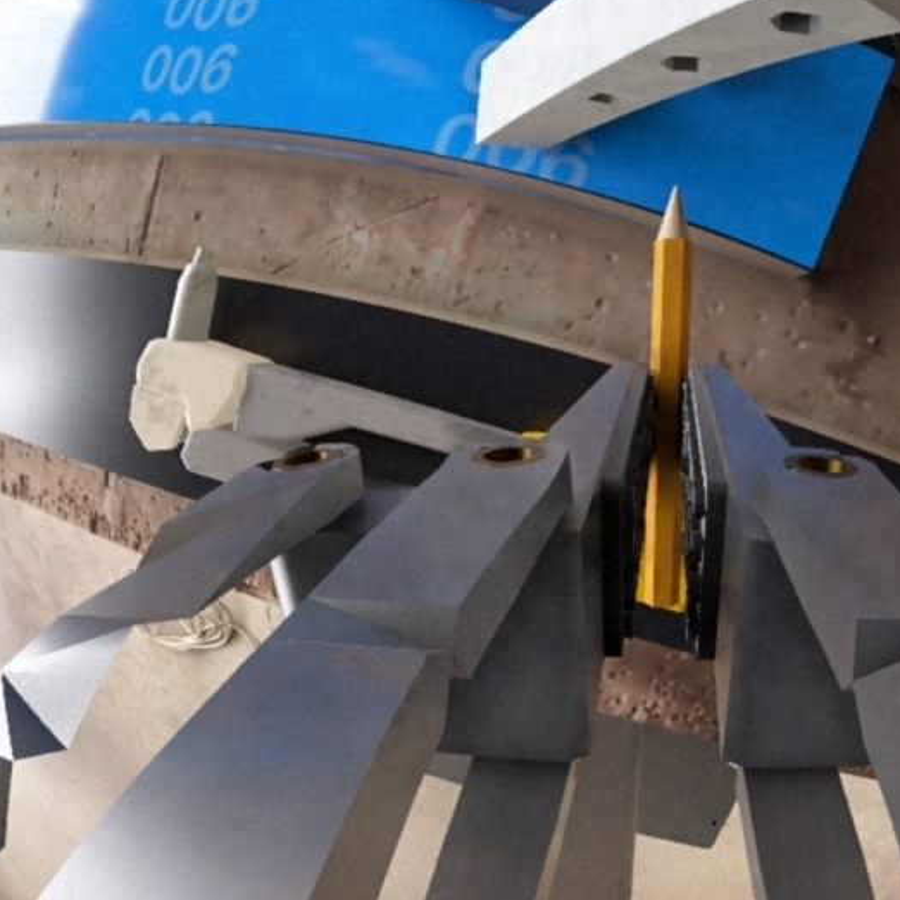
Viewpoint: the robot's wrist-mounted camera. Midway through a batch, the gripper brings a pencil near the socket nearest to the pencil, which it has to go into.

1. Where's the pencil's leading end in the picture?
(676, 186)
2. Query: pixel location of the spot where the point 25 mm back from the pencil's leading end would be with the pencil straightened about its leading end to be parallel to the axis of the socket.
(669, 304)
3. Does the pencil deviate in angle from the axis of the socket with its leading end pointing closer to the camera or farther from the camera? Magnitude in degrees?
5° farther
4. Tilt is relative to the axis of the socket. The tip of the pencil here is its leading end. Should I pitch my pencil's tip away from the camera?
No.
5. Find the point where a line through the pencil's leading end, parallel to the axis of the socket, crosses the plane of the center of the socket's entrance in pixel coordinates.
(683, 61)
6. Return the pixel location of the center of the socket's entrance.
(685, 64)
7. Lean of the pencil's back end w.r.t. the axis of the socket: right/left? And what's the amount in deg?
1° right
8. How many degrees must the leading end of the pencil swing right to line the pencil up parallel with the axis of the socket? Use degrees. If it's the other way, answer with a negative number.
1
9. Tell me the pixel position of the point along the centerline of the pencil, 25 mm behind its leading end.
(671, 303)
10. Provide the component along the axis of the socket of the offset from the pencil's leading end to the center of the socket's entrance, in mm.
28.6
